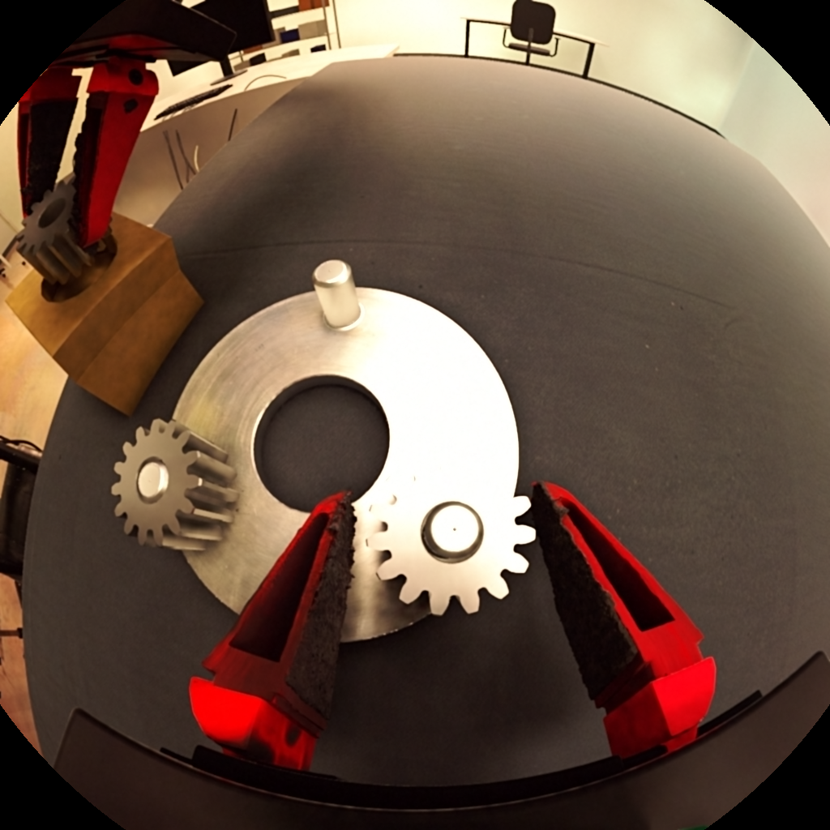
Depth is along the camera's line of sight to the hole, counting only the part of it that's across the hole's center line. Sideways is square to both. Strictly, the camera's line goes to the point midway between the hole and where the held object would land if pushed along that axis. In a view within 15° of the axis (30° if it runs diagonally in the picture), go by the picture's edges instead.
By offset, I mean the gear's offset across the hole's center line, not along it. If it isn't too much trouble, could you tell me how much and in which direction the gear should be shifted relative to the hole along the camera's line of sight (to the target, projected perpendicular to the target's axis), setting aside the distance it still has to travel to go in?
8.2 mm toward the camera

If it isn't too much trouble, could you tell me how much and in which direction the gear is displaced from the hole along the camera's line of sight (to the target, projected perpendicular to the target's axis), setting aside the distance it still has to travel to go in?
8.2 mm away from the camera

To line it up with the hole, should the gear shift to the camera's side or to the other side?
the camera's side

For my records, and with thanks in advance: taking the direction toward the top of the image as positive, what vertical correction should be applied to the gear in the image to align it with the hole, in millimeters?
-3.5 mm

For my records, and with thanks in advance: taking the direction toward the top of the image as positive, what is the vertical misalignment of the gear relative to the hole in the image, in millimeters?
+3.5 mm

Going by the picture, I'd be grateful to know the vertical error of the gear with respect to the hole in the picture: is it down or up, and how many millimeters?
Up, 3.5 mm

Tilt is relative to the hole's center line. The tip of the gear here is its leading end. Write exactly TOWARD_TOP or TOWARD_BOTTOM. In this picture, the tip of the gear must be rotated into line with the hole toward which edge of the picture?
TOWARD_BOTTOM
